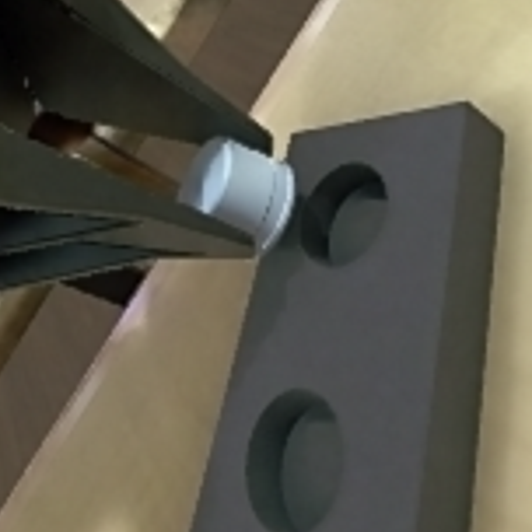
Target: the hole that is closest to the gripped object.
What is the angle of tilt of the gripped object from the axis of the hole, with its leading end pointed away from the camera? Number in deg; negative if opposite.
-9
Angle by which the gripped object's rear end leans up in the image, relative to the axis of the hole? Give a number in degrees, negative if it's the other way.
-5
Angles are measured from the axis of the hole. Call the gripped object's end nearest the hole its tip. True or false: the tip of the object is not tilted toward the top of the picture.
False
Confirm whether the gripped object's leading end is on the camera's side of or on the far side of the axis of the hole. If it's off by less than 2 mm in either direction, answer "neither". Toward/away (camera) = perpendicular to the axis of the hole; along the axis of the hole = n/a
Far side
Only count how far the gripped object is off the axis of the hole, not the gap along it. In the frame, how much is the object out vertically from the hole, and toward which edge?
11 mm, toward the bottom edge
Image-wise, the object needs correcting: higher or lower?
Higher
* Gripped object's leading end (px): (264, 209)
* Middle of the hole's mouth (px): (341, 213)
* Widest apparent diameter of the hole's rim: 113 px
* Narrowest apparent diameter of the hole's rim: 79 px
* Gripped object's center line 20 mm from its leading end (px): (209, 186)
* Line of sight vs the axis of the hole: 46°
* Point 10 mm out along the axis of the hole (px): (319, 199)
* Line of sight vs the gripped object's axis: 62°
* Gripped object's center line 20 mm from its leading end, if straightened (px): (217, 183)
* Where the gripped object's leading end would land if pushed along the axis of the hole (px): (287, 222)
